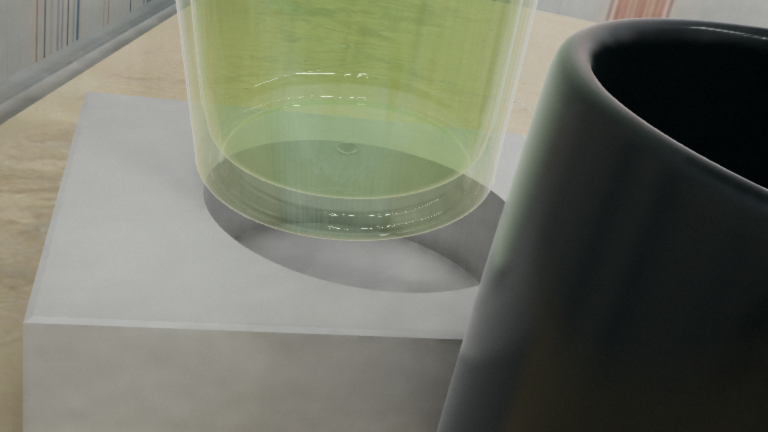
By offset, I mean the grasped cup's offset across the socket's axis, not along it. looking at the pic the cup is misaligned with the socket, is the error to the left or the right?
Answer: to the left
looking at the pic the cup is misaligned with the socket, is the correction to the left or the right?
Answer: to the right
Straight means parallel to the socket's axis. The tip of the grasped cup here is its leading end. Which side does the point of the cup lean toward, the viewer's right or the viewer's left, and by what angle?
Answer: The viewer's right, 6°
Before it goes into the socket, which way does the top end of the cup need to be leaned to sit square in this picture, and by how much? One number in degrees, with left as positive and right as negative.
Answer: -6°
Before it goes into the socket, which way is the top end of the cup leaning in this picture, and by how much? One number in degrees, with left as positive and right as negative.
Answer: 6°
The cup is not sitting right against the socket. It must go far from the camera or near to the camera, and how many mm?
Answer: Near to the camera, by 4 mm.
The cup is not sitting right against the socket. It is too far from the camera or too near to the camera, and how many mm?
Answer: Too far from the camera, by 4 mm.
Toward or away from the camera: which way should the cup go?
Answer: Toward the camera
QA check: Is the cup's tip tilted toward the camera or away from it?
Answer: The tip is tilted 6° away from the camera.
